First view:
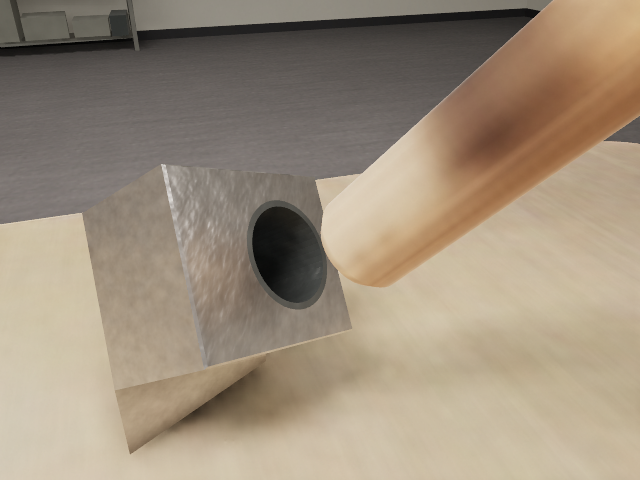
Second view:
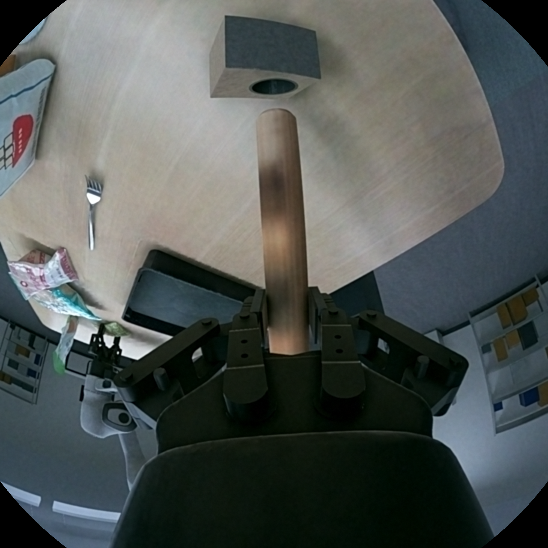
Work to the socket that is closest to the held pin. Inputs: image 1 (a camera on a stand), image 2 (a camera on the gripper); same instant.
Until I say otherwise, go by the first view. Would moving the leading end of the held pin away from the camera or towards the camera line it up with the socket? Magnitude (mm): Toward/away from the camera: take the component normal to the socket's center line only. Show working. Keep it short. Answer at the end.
The first view: leading end at x=353, y=249, socket at x=289, y=253
The second view: leading end at x=275, y=116, socket at x=273, y=87
Let g be the gap along the axis, d the offset away from the first view's camera, and s the offset downward in the first view
s ≈ 4.8 mm
In the first view it looks 16.5 mm out along the axis: 0.76 g + 0.65 d - 0.01 s = 16.5
In the second view it looks 0.2 mm across the axis (right is positive): 0.97 d - 0.26 s = 0.2
Solving: g = 20.5 mm, d = 1.5 mm
Final answer: towards, 1.5 mm
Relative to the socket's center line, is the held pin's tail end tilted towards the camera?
yes
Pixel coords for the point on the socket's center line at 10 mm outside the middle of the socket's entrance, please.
x=315, y=244
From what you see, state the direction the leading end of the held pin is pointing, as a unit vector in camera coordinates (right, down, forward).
[-0.59, 0.51, 0.63]
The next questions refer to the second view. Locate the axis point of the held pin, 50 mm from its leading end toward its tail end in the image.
x=280, y=184
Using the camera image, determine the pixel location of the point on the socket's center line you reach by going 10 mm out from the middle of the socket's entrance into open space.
x=274, y=100
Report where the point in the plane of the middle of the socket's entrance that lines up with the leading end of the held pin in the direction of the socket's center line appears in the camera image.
x=274, y=89
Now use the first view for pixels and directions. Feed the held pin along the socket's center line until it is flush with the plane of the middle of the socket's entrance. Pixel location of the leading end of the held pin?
x=298, y=268
